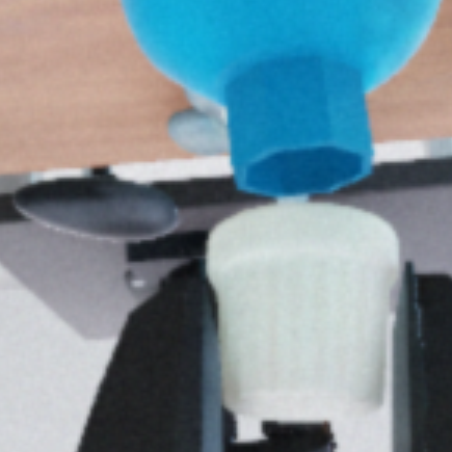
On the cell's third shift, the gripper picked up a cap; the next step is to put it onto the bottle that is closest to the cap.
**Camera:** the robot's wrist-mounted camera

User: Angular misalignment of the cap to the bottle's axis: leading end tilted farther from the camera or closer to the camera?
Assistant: Farther
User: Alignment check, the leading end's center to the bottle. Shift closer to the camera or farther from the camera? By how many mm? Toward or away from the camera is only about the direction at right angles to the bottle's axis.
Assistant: Closer, 2.6 mm
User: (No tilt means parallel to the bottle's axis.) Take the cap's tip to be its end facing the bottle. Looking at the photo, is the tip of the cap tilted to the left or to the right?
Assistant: To the right.
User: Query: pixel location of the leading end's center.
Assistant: (302, 239)
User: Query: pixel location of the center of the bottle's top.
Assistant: (303, 171)
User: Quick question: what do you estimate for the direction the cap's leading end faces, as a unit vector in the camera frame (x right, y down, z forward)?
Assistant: [0.01, -0.89, 0.46]
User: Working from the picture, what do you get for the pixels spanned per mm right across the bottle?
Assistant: 7.3
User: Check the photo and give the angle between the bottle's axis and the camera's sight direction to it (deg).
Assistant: 69°
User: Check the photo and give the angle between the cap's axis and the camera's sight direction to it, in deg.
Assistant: 68°
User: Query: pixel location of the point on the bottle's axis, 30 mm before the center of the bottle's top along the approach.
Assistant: (329, 389)
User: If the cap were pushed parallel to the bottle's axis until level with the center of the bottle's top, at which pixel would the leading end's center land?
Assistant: (295, 179)
